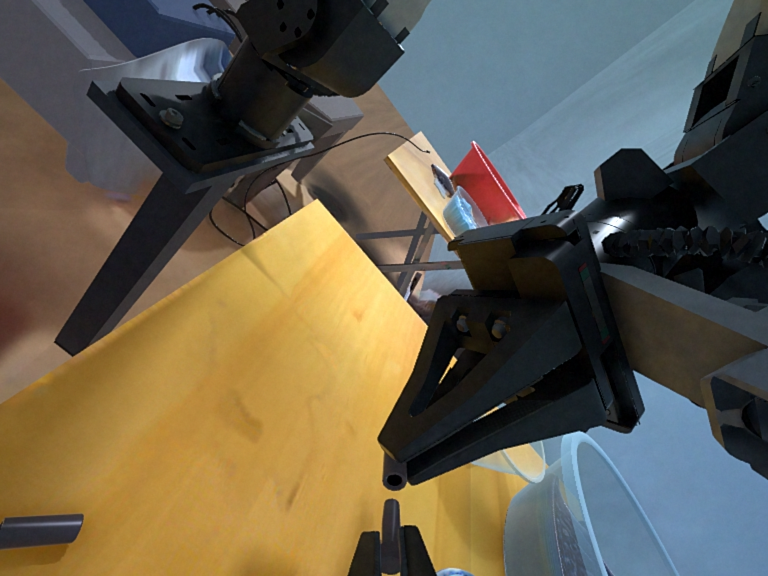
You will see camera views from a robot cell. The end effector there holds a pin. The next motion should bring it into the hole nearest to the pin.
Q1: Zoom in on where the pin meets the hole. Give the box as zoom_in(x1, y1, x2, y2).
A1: zoom_in(260, 336, 500, 576)
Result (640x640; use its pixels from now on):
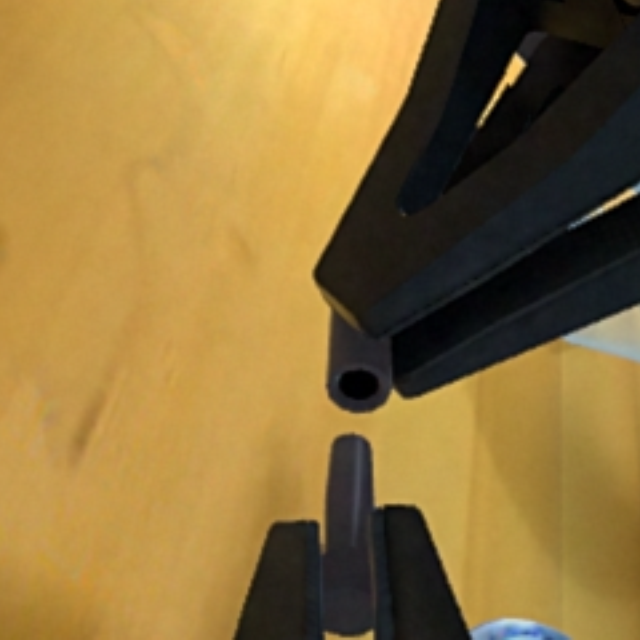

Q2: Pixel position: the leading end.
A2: [351, 448]

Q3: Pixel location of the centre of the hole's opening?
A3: [358, 388]

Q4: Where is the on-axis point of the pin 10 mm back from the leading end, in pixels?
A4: [348, 544]

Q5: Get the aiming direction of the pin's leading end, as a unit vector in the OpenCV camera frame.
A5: [0.05, -0.31, 0.95]

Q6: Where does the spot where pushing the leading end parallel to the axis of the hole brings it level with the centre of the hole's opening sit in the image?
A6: [354, 324]

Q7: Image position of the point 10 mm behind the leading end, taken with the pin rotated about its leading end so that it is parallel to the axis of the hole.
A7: [348, 544]

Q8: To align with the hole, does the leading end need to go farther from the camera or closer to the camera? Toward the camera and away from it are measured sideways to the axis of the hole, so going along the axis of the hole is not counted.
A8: Farther

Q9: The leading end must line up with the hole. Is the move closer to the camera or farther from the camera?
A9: Farther

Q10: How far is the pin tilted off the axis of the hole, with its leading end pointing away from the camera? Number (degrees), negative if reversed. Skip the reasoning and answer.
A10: 0
